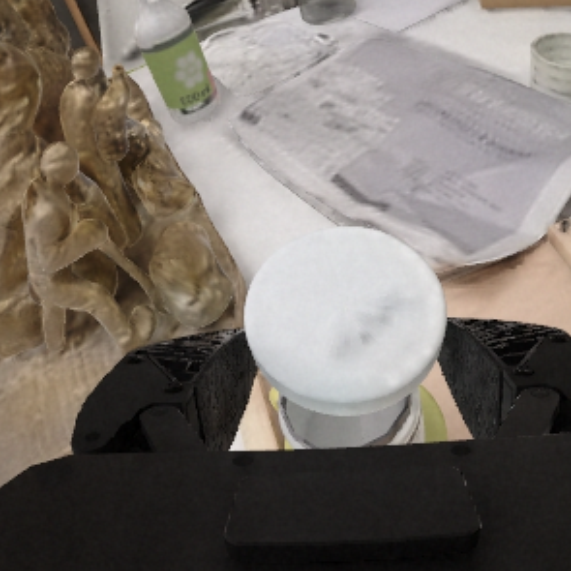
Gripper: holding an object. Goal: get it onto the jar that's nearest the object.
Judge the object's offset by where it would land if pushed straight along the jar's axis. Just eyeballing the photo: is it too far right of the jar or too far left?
It's too far right.
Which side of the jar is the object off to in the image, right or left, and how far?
Right, 8.7 mm
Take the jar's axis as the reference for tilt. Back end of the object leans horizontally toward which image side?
Right
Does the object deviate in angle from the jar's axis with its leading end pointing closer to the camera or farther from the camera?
Farther
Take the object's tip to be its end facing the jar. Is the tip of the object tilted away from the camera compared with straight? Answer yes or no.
yes
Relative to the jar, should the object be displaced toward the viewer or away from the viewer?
Away from the viewer
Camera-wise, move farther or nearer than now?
Farther
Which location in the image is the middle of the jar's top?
[343, 389]
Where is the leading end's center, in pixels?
[345, 322]
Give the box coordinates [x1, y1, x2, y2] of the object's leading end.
[249, 243, 443, 416]
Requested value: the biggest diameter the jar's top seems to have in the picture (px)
136
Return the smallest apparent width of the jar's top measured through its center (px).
119
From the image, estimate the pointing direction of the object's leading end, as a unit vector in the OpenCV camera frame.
[0.04, 0.51, 0.86]
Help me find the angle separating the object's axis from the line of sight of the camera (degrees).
28.3
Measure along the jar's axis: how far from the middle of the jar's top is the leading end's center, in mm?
49.8 mm
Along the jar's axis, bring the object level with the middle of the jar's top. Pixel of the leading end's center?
[368, 393]
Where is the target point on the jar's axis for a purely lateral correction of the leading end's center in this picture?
[314, 319]
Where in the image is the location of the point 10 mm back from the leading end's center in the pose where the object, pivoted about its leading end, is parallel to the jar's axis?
[339, 304]
